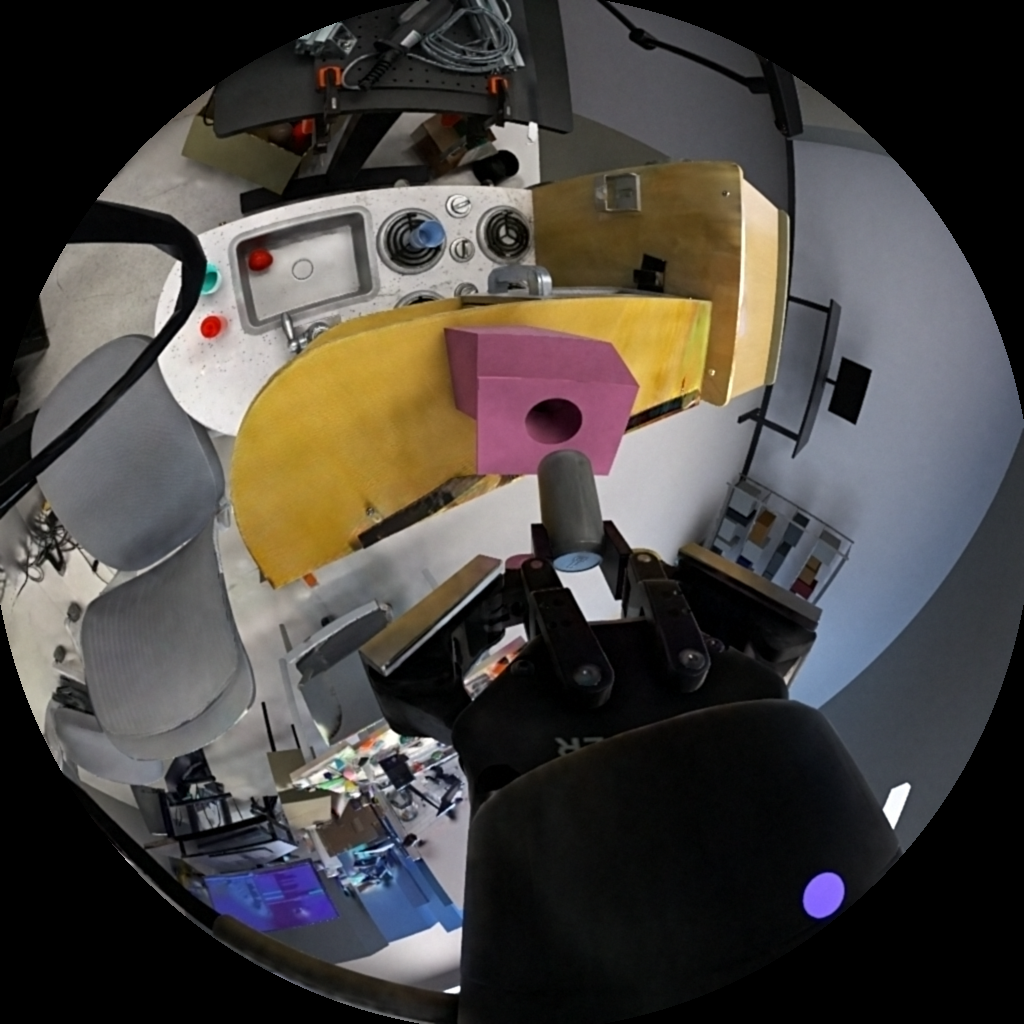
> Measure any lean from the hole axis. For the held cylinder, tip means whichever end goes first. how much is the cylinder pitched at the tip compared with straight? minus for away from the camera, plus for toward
+6°

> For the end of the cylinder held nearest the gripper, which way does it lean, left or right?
left

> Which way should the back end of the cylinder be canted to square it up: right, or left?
It should be canted right.

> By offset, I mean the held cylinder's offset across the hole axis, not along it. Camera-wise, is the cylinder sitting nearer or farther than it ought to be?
farther

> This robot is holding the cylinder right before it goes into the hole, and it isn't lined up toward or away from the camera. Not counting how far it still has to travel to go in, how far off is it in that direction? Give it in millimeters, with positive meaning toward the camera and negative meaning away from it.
-8.0 mm
